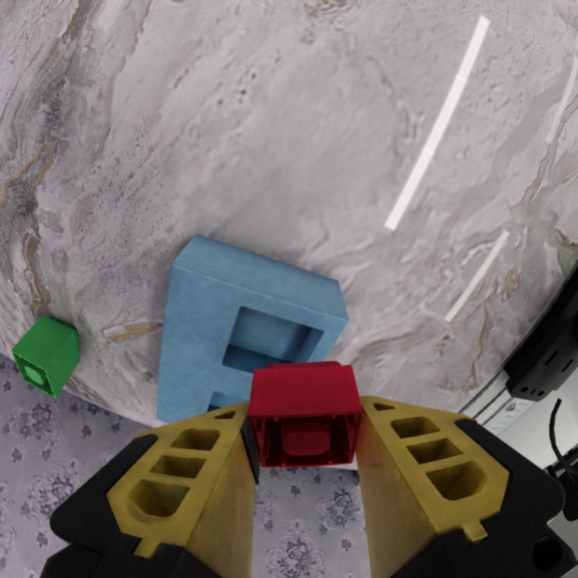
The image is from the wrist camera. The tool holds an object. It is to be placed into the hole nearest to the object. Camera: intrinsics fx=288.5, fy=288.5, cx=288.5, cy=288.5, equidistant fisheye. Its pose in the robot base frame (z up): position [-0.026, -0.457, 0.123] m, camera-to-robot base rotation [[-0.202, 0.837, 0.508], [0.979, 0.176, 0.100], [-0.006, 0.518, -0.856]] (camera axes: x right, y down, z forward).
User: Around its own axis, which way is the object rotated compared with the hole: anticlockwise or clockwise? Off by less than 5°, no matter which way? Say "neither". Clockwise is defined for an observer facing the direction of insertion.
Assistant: Anticlockwise
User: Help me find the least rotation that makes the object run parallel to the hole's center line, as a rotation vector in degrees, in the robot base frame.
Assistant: [-1, 4, 0]
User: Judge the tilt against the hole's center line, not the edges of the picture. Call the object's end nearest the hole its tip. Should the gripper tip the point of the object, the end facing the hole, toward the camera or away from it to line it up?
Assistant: Toward the camera
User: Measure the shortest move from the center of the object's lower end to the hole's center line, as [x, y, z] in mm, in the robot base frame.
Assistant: [3.9, -13.3, 0.0]
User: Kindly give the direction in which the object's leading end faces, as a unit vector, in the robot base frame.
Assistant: [0.07, 0.02, -1.00]
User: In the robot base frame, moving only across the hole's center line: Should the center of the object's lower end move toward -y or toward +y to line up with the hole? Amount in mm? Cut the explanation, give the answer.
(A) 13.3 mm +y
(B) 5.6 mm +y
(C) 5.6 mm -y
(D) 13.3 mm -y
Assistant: D
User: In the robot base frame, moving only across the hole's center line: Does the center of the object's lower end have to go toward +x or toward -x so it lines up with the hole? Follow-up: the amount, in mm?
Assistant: 3.9 mm +x
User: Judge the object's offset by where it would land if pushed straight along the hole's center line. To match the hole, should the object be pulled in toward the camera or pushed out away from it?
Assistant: Pushed out
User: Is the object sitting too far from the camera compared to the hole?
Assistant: No
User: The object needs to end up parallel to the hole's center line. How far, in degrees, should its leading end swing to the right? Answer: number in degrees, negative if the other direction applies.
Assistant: -0.3
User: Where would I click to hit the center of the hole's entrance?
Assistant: (269, 349)
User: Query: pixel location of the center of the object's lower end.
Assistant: (304, 388)
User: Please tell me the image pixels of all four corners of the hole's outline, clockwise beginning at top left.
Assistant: (240, 305), (325, 331), (293, 384), (221, 364)
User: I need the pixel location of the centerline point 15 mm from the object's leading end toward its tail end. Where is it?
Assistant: (305, 420)
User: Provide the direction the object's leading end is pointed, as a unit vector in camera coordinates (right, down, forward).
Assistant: [0.01, -0.46, 0.89]
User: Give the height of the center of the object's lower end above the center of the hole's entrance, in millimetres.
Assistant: 22.3
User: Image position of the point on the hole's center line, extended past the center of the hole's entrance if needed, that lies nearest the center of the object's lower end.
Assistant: (266, 390)
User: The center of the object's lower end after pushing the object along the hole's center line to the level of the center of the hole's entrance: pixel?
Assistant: (302, 347)
